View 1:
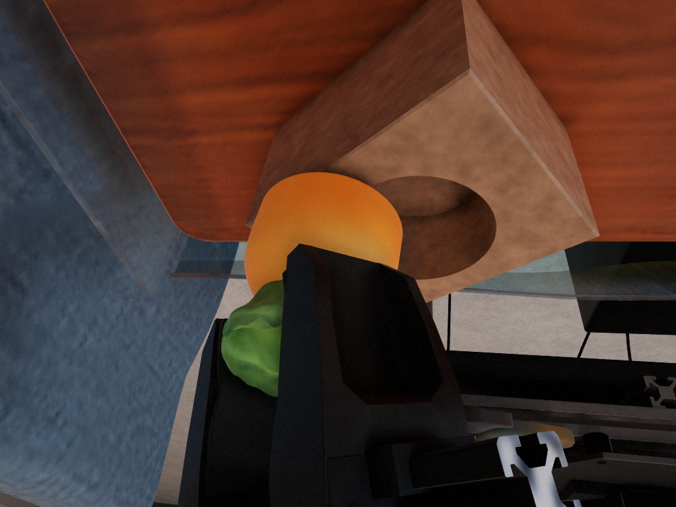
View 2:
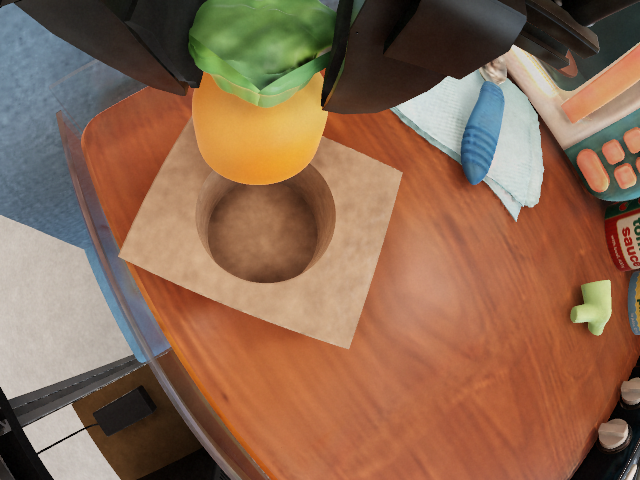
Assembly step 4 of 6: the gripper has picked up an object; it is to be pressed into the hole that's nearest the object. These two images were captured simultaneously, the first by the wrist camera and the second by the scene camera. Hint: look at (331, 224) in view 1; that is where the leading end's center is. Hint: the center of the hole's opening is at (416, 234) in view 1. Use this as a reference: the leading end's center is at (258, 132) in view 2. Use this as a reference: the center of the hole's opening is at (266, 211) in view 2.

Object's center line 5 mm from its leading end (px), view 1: (327, 238)
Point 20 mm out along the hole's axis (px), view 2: (270, 185)
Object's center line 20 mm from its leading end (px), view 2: (261, 87)
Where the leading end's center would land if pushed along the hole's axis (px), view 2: (257, 140)
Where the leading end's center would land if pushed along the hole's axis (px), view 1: (333, 210)

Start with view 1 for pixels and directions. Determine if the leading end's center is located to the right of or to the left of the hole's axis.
Left

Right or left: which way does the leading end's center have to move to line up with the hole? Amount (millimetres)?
Right, 22.5 mm

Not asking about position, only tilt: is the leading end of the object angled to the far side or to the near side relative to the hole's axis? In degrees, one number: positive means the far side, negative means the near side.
1

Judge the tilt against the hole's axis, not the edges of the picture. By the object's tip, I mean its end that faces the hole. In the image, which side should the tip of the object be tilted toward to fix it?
Left

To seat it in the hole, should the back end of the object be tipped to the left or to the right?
right

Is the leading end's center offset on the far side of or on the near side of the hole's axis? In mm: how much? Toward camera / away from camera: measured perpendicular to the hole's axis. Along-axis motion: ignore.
Near side, 6.6 mm

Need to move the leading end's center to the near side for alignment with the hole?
No
